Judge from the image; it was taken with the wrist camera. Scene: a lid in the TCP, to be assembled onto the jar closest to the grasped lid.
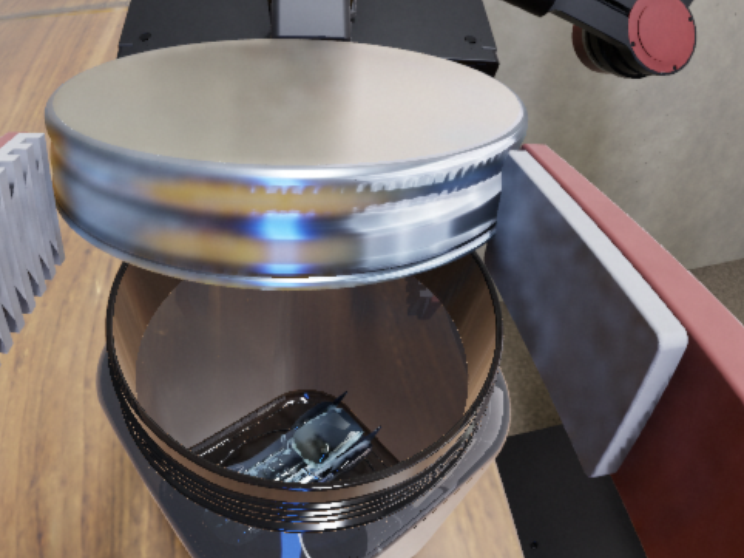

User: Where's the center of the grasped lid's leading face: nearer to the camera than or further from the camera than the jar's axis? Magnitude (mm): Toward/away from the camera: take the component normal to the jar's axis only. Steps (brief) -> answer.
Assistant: Leading end at (288,161), jar at (305,296)
Gap along the axis ≈ 20.4 mm
Pushed straight on, it lands at (288,241)
Its miss has a component of 55.0 px further from the camera
Scale that way ≈ 3.76 px/mm
Offset = 55.0 / 3.76 = 14.6 mm
Answer: Further, 14.6 mm
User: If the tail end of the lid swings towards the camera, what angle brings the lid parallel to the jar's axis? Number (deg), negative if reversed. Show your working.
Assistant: If it were straight, the lid would be seen about 53° from end-on
It's seen about 68° from end-on
Its tail end leans 68 - 53 = 15° further from the camera, so its leading end points nearer to the camera
Answer: 15
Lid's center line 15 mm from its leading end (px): (289,81)
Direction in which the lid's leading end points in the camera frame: [-0.01, 0.91, 0.41]
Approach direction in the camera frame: [-0.01, 0.78, 0.63]
